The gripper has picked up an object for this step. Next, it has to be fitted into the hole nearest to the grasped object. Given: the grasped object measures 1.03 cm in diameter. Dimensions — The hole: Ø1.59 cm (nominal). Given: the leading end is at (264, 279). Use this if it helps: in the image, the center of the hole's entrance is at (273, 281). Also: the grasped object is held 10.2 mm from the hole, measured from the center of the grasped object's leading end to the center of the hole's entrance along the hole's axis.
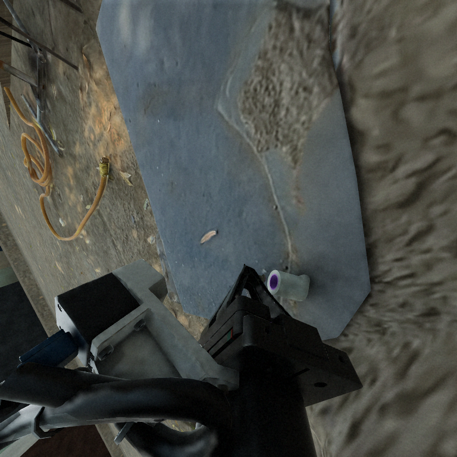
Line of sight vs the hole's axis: 59°
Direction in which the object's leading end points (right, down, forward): [0.94, 0.29, 0.20]
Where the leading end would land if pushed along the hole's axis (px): (272, 281)

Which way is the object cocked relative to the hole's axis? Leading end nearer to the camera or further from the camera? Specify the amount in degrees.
Hard to tell from this view: probably between 4° nearer and 26° further. I'd look again from closer, or from another side.
